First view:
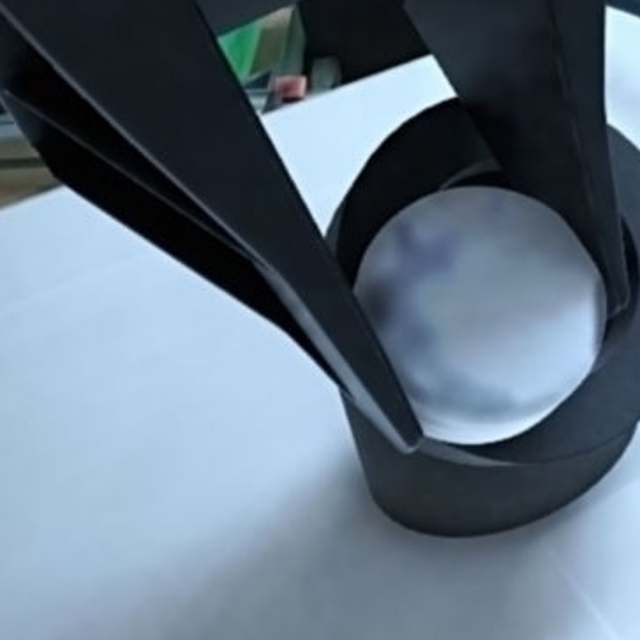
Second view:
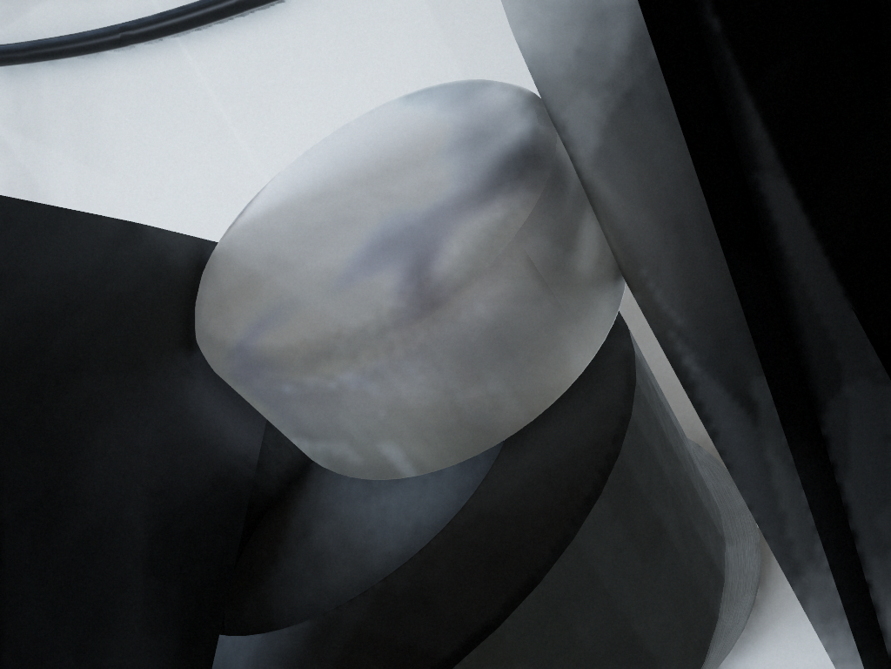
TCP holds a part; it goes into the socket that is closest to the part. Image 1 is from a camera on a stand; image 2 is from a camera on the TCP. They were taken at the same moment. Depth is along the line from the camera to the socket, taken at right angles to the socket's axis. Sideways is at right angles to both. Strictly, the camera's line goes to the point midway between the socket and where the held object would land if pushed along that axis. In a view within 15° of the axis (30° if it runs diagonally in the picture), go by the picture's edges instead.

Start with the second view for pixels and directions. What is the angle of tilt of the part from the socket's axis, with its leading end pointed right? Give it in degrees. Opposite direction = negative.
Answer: 4

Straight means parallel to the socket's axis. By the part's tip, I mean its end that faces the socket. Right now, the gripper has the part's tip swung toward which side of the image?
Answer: Right

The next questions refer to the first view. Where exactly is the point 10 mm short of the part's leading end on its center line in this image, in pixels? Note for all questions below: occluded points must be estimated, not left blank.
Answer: [478, 312]

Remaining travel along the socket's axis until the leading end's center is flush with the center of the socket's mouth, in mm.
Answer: 8.5 mm

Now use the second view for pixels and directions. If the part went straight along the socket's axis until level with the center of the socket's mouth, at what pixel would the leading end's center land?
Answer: [482, 377]

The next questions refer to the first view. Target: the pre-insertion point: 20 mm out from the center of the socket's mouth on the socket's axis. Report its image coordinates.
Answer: [567, 248]

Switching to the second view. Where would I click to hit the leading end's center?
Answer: [445, 321]

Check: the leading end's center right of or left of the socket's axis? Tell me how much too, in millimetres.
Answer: 19.3 mm right

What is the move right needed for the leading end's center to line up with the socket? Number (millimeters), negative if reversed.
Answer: -19.3

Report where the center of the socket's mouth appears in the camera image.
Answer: [335, 460]

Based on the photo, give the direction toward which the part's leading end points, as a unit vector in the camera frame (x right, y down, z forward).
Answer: [0.48, 0.64, 0.60]

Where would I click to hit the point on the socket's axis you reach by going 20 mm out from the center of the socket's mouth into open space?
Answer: [232, 333]

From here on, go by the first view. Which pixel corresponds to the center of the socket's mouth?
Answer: [529, 270]

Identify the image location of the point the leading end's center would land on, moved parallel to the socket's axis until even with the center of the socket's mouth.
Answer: [455, 335]

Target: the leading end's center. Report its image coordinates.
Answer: [467, 329]

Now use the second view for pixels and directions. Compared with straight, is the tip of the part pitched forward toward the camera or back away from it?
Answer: The tip is pitched back away from the camera.

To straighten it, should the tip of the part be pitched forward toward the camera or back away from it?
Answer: The tip should be pitched forward toward the camera.

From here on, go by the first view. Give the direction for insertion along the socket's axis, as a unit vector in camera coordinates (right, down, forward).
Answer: [-0.38, 0.17, 0.91]

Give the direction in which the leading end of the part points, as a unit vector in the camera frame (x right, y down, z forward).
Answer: [-0.27, 0.32, 0.91]

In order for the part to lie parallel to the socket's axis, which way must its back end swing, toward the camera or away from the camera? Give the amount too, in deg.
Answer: 1° away
